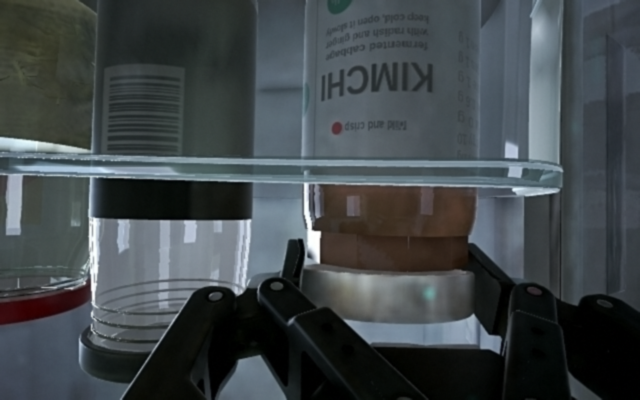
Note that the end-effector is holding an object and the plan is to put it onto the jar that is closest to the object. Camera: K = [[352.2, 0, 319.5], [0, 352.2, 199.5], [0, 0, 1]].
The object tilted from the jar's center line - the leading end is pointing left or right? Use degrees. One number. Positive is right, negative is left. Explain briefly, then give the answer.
Leading end at (381,268)
10 mm back along its center line: (381,291)
If it were straight, that would be at (381,291)
The difference has a component of 0.3 px right
At about 2.34 px/mm, that's 0.3 / 2.34 = 0.1 mm
Its tail end leans asin(0.1 / 10) = 1° that way, so its leading end points left
Final answer: -1
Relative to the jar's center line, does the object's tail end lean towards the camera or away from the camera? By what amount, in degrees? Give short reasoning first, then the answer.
Leading end at (381,268)
10 mm back along its center line: (381,291)
If it were straight, that would be at (381,291)
The difference has a component of 0.5 px towards the camera
At about 0.51 px/mm, that's 0.5 / 0.51 = 1.0 mm
Its tail end leans asin(1.0 / 10) = 6° that way, so its leading end points away from the camera
Final answer: 6° towards
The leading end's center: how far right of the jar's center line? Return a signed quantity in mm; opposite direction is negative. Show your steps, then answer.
Leading end at (381,268), jar at (384,258)
Gap along the axis ≈ 4.2 mm
Pushed straight on, it lands at (382,258)
Its miss has a component of 2.1 px left
Scale that way ≈ 2.33 px/mm
Offset = 2.1 / 2.33 = 0.9 mm
Final answer: -0.9
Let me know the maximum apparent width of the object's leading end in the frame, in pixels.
177
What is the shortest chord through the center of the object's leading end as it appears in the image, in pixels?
12
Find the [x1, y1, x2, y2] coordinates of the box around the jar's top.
[308, 249, 466, 272]
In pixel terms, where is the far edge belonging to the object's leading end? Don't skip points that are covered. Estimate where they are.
(382,263)
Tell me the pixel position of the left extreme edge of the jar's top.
(309,255)
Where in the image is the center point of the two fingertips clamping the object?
(376,253)
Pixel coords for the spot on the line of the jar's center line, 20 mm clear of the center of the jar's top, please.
(383,304)
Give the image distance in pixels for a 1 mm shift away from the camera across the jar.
0.3
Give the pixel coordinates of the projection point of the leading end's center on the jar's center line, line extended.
(384,268)
